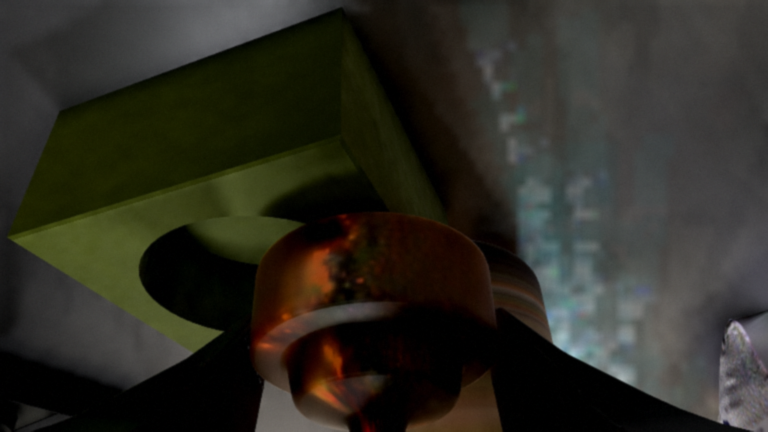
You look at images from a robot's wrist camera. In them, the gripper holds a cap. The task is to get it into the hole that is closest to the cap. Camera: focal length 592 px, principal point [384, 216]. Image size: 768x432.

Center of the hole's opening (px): [261, 285]
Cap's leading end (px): [373, 282]
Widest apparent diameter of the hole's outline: 239 px
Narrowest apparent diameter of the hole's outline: 119 px
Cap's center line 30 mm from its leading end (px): [375, 400]
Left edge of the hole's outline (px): [141, 282]
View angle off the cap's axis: 58°
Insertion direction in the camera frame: [-0.04, -0.80, 0.60]
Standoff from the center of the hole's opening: 1.7 mm
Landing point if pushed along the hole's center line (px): [373, 276]
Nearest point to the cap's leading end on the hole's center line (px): [261, 291]
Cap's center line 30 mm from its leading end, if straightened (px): [377, 401]
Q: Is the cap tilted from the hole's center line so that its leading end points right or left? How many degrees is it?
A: Right, 1°
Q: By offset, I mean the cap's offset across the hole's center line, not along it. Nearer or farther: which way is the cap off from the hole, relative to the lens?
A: Nearer
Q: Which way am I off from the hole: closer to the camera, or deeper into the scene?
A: Closer to the camera.
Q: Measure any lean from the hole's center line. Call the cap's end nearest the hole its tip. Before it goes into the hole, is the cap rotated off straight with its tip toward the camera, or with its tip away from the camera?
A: It's rotated with its tip away from the camera.
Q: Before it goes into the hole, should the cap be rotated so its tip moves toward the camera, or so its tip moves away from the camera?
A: It should be rotated so its tip moves toward the camera.
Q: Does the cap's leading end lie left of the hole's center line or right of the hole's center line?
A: Right
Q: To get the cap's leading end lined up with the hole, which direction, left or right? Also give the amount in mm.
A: Left, 27.8 mm
